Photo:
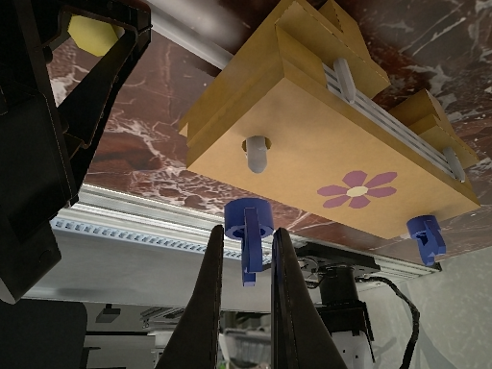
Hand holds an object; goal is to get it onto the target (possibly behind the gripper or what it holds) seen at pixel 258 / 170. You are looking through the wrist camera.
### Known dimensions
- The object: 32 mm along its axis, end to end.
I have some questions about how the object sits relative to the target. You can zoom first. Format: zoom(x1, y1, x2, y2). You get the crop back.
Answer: zoom(190, 130, 320, 260)
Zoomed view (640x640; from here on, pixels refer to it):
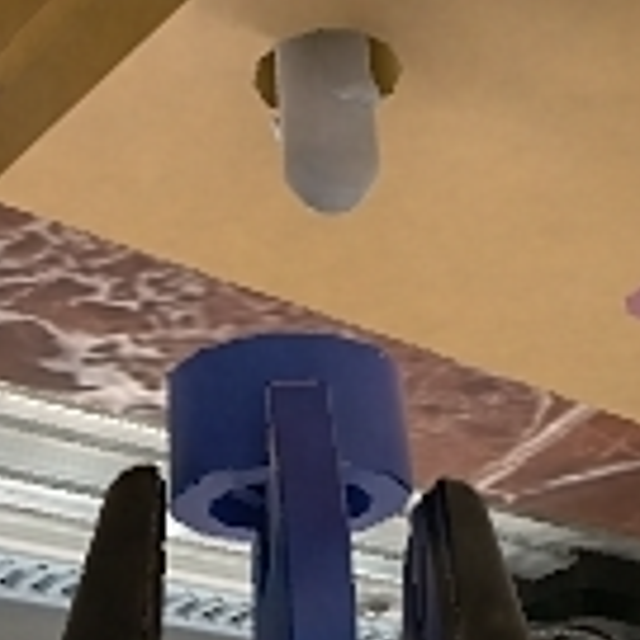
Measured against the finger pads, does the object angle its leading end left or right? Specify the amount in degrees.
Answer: left, 3 degrees
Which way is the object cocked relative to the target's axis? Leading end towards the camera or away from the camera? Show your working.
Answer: If it were straight, the object would be seen about 63° from end-on
It's seen about 67° from end-on
Its back end leans 67 - 63 = 4° away from the camera, so its leading end points towards the camera
Answer: towards
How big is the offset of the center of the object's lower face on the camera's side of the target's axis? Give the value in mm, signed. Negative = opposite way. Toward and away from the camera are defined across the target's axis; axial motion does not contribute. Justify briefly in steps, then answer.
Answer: Leading end at (283, 377), target at (334, 201)
Gap along the axis ≈ 16.2 mm
Pushed straight on, it lands at (273, 228)
Its miss has a component of 22.5 px away from the camera
Scale that way ≈ 5.66 px/mm
Offset = 22.5 / 5.66 = 4.0 mm
Answer: -4.0
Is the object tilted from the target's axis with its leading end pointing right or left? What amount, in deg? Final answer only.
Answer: 0 degrees
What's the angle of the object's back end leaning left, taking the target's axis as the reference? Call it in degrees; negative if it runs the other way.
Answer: 0
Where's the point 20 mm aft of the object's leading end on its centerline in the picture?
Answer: (295, 593)
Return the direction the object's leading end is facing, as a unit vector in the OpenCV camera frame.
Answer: [-0.05, -0.89, 0.46]
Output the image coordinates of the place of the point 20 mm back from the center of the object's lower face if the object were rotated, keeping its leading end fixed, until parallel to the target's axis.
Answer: (296, 588)
